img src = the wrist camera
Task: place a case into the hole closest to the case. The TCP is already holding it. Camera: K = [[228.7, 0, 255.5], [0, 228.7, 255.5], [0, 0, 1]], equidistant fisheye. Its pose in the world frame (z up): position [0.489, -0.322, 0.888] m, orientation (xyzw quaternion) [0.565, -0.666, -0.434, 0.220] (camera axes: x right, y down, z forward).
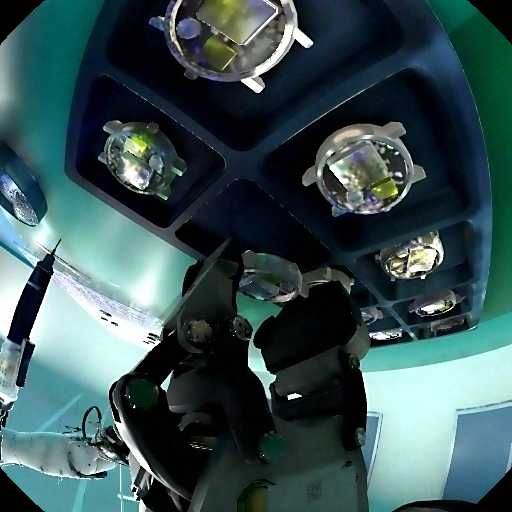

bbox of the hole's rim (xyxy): [172, 173, 336, 283]

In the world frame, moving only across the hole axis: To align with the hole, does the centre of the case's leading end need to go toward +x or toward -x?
+x

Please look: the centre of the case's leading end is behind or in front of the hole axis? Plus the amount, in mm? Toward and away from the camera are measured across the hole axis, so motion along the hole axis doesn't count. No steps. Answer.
behind, 9.3 mm

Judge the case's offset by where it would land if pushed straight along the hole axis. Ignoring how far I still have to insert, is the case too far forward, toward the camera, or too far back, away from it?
It's too far back.
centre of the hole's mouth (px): (249, 245)

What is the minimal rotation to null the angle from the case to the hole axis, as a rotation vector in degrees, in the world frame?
[0, 0, 0]

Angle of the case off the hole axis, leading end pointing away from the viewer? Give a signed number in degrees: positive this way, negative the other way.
0.3
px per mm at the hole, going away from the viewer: 1.1
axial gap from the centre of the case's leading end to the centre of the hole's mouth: 7.2 mm
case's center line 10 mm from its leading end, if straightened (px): (263, 288)
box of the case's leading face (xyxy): [233, 251, 301, 287]
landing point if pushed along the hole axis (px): (269, 259)
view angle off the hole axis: 56.1 degrees

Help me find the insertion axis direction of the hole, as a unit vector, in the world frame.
[0.00, 0.00, -1.00]

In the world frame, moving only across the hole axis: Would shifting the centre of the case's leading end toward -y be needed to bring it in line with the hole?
no
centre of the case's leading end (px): (267, 271)

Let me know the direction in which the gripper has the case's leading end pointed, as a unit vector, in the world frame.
[-0.01, 0.00, -1.00]
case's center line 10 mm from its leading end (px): (263, 288)
